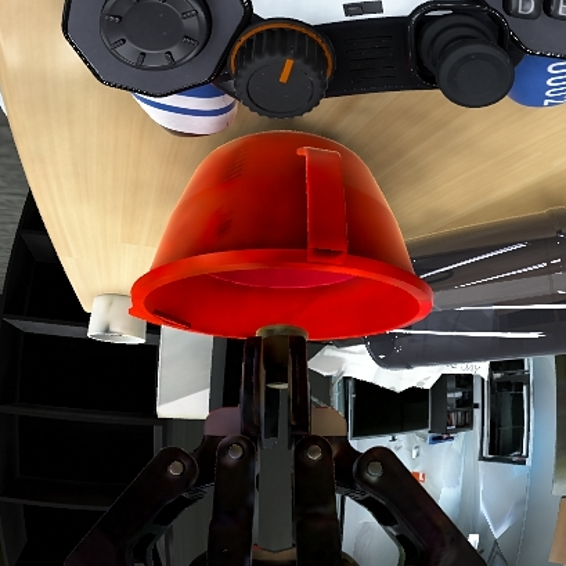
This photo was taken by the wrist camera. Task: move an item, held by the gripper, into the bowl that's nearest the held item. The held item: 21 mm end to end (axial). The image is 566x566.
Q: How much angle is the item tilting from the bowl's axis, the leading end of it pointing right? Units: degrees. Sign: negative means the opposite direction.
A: 0

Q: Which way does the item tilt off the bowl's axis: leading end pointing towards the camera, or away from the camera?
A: Away

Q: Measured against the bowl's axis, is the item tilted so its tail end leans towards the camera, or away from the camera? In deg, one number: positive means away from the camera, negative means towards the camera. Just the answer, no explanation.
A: -11

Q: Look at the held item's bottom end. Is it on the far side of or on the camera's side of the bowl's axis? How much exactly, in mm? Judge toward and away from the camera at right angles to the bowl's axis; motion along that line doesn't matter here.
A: Hard to tell from this view: probably between 34 mm to the camera's side and 20 mm to the camera's side. I'd look again from closer, or from another side.

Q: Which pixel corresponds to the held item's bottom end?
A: (282, 334)

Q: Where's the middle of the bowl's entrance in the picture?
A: (281, 317)

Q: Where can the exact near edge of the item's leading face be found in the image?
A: (282, 324)

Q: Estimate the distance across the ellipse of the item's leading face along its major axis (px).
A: 52

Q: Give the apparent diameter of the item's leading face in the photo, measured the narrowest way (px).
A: 18

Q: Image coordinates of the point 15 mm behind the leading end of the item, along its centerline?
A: (281, 370)

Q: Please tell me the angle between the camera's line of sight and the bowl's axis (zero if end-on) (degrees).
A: 77

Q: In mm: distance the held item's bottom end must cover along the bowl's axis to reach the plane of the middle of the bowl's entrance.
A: 14 mm

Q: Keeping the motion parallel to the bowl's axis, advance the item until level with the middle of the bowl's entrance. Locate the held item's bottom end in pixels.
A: (282, 301)
